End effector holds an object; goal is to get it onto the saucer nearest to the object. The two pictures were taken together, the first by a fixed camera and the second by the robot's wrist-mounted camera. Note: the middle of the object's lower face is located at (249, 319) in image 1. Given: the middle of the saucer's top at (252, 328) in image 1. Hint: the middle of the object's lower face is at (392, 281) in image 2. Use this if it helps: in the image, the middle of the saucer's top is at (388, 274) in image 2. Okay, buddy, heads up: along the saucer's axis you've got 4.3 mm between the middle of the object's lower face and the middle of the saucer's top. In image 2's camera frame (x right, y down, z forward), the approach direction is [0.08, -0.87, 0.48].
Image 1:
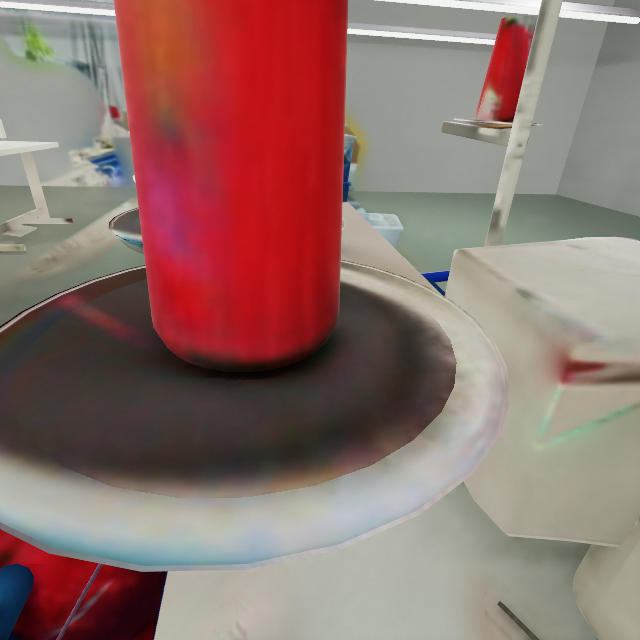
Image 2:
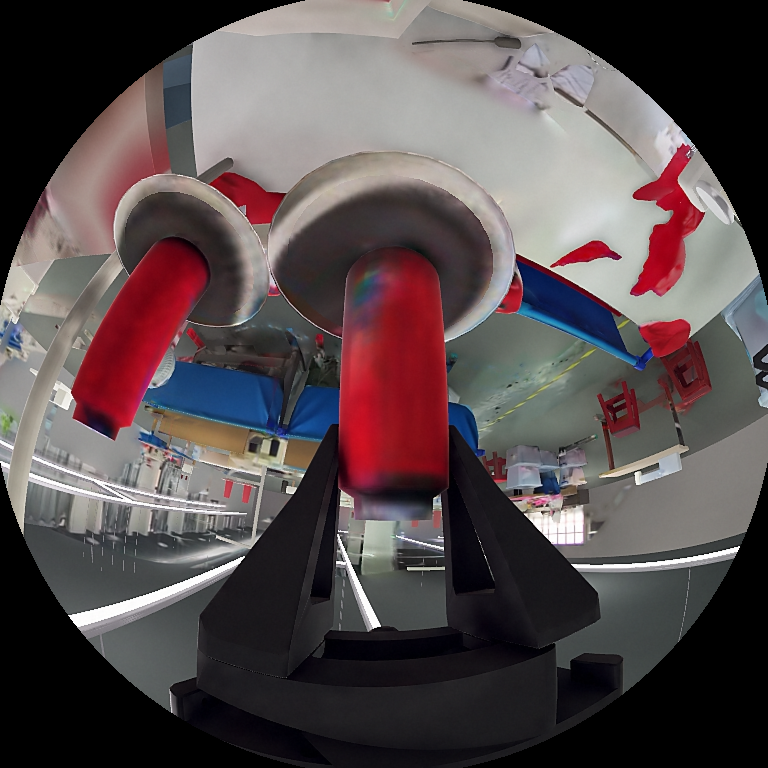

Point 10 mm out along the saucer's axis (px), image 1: (251, 296)
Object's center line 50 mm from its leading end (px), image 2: (393, 362)
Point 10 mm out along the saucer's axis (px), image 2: (387, 286)
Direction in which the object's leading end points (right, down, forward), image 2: [0.01, -0.88, 0.48]
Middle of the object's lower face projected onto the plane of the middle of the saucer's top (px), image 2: (393, 276)
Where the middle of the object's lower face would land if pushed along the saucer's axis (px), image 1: (250, 333)
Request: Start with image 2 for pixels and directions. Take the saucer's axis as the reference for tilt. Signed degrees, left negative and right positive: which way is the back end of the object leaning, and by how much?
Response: +4.0°
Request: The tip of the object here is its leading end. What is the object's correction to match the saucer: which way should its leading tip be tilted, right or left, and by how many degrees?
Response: Right, 4.0 degrees
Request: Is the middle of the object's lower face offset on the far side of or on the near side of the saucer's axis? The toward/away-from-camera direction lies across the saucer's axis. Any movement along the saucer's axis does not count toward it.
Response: Far side
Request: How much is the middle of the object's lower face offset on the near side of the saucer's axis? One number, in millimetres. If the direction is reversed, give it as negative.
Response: -1.1
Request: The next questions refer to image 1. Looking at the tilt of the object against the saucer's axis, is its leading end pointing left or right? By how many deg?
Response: Left, 0.4°
